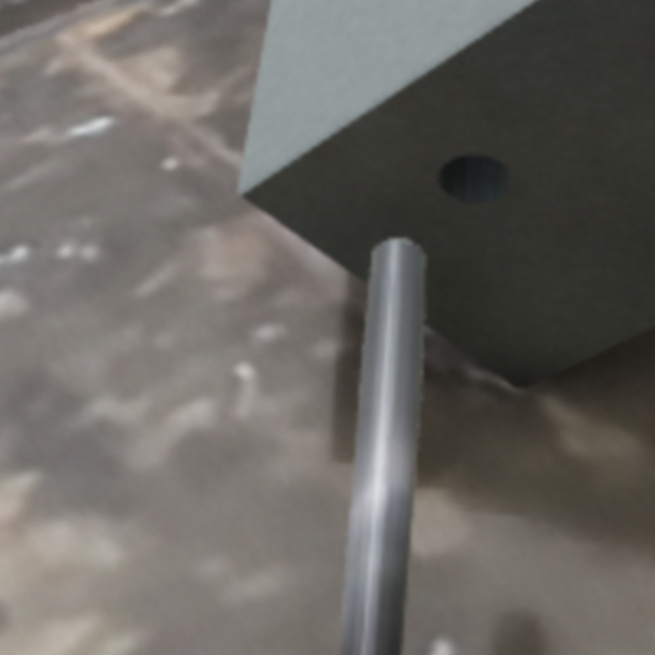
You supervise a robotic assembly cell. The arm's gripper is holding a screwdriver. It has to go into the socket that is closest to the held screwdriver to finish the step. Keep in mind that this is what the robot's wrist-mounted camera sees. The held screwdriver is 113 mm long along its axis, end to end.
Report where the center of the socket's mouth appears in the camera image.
[474, 179]

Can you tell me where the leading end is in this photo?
[399, 247]

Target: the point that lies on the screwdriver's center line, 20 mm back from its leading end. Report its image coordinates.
[386, 470]

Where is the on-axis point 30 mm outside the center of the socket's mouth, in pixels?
[469, 474]

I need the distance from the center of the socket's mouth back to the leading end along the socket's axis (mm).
11

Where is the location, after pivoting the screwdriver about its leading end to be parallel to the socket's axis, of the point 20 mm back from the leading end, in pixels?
[385, 458]

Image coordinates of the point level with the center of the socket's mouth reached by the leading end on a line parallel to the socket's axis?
[405, 149]

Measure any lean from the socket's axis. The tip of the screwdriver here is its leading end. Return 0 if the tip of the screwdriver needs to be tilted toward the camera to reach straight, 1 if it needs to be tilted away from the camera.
1

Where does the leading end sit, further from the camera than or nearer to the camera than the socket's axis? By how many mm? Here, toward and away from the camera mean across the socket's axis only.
3 mm nearer

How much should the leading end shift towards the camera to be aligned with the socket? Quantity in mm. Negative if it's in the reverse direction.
-3

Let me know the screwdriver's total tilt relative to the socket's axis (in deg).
4.6
